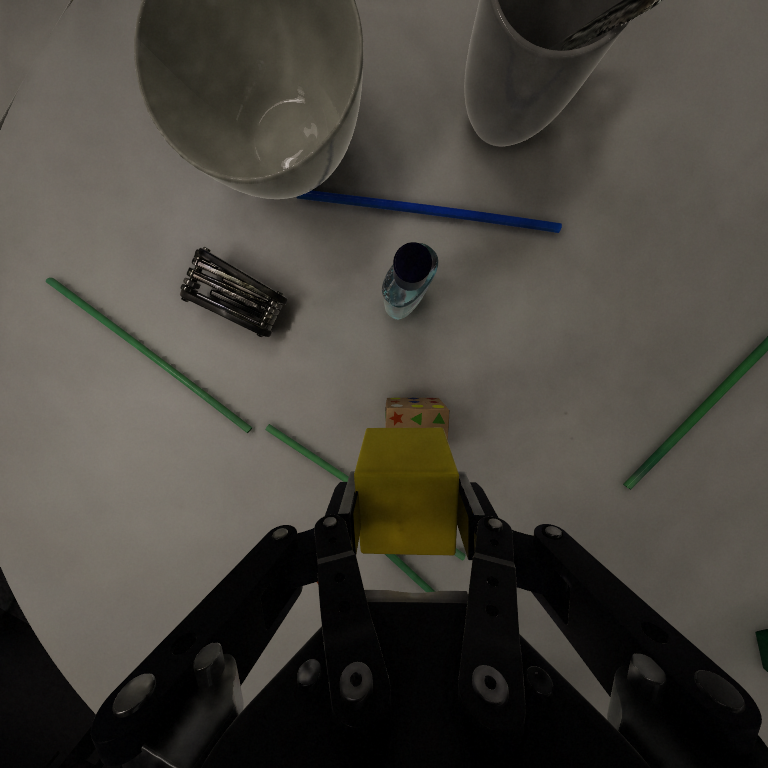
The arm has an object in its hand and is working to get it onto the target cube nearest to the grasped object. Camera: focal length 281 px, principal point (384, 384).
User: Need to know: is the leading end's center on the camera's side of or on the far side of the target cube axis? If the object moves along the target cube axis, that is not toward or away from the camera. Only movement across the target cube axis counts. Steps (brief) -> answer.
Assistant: Leading end at (404, 460), target cube at (416, 439)
Gap along the axis ≈ 55.4 mm
Pushed straight on, it lands at (402, 434)
Its miss has a component of 6.9 px towards the camera
Scale that way ≈ 1.13 px/mm
Offset = 6.9 / 1.13 = 6.1 mm
Answer: Camera's side
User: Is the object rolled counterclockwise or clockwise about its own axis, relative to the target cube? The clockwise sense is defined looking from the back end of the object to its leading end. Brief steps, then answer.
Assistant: Across its leading end, its midline runs from (367, 460) to (442, 460)
Matched to the target cube, that would run from (367, 458) to (442, 462)
So it's rolled about 3° counterclockwise
Answer: Counterclockwise
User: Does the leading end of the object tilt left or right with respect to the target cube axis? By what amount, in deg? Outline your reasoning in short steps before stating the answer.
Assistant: Leading end at (404, 460)
30 mm back along its center line: (405, 490)
If it were straight, that would be at (406, 482)
The difference has a component of 2.4 px left
At about 1.8 px/mm, that's 2.4 / 1.8 = 1.3 mm
Its back end leans asin(1.3 / 30) = 2° that way, so its leading end points right
Answer: 2 degrees right
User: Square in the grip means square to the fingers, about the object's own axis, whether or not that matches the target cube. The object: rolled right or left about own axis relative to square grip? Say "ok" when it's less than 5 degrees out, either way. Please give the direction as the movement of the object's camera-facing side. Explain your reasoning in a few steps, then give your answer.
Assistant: Across its leading end, its midline runs from (367, 460) to (442, 460)
Square in the fingers, that would run from (367, 460) to (442, 460)
So it's rolled about 0°
Answer: ok
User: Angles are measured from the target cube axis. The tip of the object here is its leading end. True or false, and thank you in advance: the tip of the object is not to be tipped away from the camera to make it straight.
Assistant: False
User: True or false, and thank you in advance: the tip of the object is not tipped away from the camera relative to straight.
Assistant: True
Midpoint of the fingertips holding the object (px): (404, 485)
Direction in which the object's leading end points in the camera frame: [0.05, -0.30, 0.95]
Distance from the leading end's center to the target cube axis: 12.7 mm
